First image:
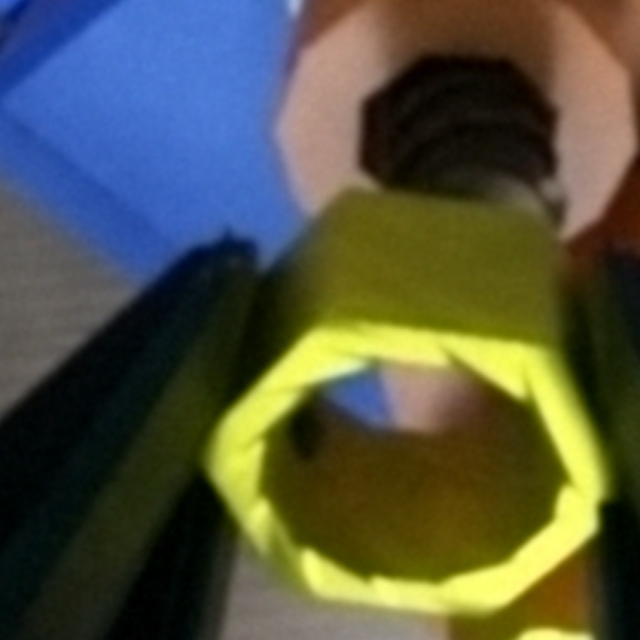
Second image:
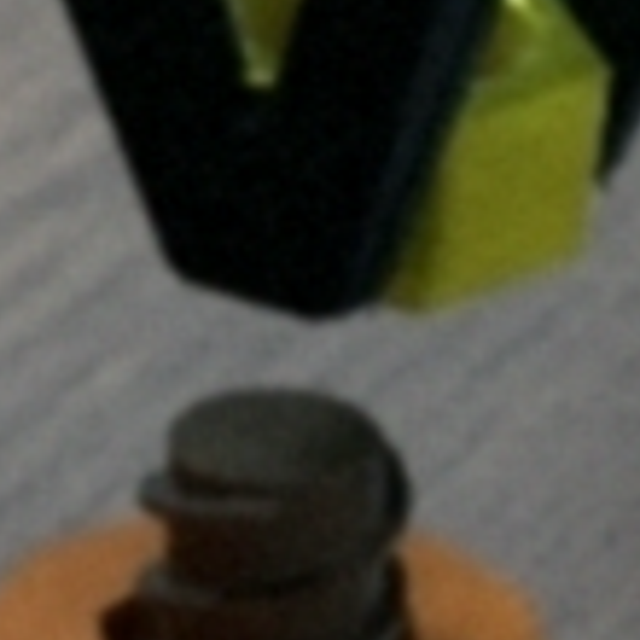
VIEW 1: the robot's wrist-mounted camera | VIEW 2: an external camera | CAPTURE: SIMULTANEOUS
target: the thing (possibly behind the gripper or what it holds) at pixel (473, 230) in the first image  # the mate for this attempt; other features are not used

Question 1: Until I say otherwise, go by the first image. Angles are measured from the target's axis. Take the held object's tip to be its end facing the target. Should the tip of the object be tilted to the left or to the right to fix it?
The tip should be tilted to the left.
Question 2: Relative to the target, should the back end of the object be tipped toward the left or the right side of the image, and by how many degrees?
Toward the right side, 3 degrees
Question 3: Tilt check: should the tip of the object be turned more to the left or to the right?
left
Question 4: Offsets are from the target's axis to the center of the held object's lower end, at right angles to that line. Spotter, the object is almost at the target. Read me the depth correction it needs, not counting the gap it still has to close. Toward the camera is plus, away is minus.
-2.7 mm
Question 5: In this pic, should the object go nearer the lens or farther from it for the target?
Farther
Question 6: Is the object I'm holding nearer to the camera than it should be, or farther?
It's nearer than it should be.
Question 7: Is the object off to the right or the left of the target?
It's off to the left.
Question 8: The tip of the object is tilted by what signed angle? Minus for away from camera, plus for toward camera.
-4°
